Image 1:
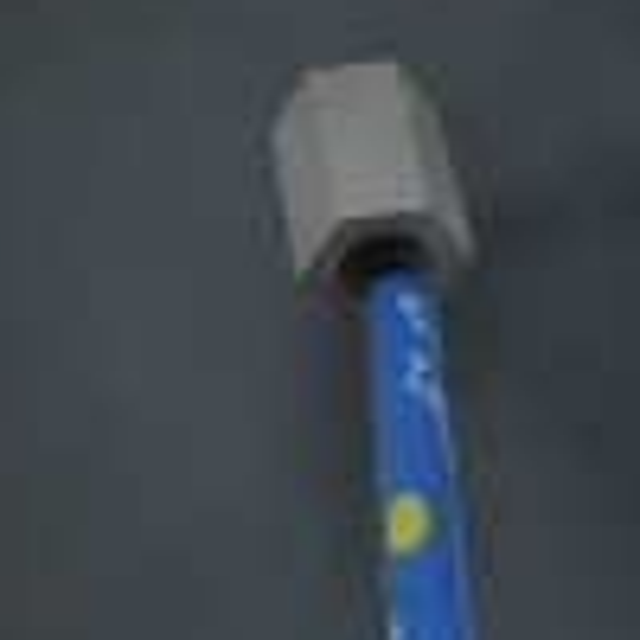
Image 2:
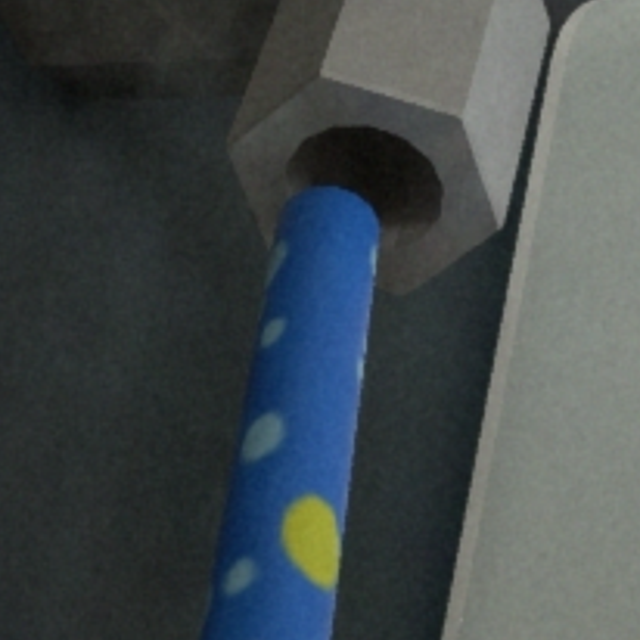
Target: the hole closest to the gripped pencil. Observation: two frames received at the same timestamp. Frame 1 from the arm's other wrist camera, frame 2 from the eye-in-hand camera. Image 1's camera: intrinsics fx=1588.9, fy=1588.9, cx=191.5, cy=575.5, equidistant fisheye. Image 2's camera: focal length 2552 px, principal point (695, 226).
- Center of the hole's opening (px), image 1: (386, 268)
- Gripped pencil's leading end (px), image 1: (398, 300)
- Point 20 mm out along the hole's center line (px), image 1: (415, 411)
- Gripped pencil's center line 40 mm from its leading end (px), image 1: (425, 580)
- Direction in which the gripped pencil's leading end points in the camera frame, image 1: [0.03, -0.75, 0.66]
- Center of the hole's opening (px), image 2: (364, 189)
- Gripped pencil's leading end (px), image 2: (328, 229)
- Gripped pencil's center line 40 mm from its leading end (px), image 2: (267, 627)
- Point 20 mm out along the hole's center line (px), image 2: (302, 389)
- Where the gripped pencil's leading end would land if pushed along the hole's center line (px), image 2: (335, 204)
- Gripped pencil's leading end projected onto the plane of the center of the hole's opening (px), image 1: (395, 282)

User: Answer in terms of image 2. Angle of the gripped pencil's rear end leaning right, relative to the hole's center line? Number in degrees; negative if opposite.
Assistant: 5

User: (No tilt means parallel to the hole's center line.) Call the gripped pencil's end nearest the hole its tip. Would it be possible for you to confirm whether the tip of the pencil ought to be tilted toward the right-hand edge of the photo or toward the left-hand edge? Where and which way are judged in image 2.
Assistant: It ought to be tilted toward the right-hand edge.

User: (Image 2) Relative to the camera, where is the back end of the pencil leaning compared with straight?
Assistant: Toward the camera

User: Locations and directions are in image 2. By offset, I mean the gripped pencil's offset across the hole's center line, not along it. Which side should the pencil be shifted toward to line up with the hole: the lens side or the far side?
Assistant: the lens side

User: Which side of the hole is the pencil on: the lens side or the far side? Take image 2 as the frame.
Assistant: the far side

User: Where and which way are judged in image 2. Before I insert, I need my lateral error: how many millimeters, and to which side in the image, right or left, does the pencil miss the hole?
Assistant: 1.5 mm, left

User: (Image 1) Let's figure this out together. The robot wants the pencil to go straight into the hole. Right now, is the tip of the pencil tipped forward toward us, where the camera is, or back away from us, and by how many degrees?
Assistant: Back away from us, 9 degrees.

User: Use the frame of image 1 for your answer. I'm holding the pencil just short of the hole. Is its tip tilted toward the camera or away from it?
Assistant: Away from the camera.
